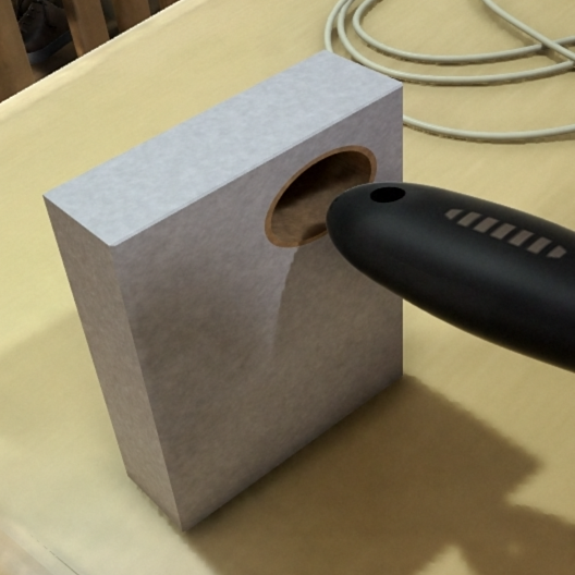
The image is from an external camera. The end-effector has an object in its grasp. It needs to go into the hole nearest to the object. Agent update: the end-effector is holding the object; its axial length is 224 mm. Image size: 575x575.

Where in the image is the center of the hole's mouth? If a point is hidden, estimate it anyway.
(322, 196)
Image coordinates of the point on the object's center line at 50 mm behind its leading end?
(543, 288)
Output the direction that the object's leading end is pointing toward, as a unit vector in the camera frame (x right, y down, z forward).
[-0.68, -0.40, 0.61]
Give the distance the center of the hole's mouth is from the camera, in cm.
21.2 cm
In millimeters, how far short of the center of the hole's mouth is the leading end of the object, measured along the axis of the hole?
3.7 mm
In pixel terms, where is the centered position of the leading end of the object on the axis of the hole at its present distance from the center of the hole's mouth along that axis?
(334, 203)
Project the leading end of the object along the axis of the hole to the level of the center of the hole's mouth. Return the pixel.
(324, 197)
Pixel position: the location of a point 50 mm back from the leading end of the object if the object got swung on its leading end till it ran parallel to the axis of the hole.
(526, 311)
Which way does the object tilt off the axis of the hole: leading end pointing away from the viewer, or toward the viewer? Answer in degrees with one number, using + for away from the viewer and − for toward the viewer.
-2
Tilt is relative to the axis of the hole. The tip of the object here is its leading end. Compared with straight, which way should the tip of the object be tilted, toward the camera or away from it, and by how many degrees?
Away from the camera, 2°
